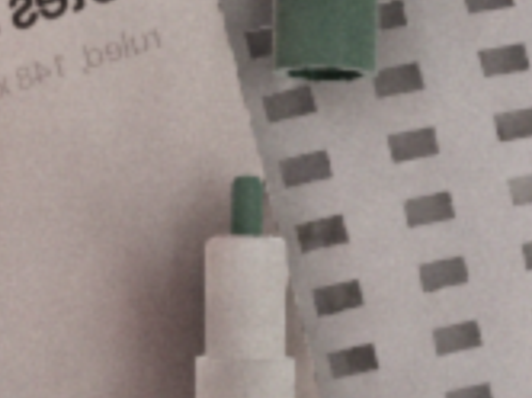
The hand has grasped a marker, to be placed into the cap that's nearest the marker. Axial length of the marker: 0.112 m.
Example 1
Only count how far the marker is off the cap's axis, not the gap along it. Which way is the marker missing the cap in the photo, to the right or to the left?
It's missing it to the left.
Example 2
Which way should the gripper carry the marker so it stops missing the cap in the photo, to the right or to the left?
It should carry it to the right.
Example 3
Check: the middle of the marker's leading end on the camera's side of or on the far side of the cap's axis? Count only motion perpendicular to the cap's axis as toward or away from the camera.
camera's side
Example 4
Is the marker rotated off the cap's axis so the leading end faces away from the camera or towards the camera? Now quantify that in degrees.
3° away
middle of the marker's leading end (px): [247, 173]
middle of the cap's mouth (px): [325, 74]
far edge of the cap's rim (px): [323, 79]
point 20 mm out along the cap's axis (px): [322, 221]
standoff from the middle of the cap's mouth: 1.42 cm
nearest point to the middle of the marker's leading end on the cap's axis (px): [323, 178]
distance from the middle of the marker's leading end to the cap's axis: 1.29 cm
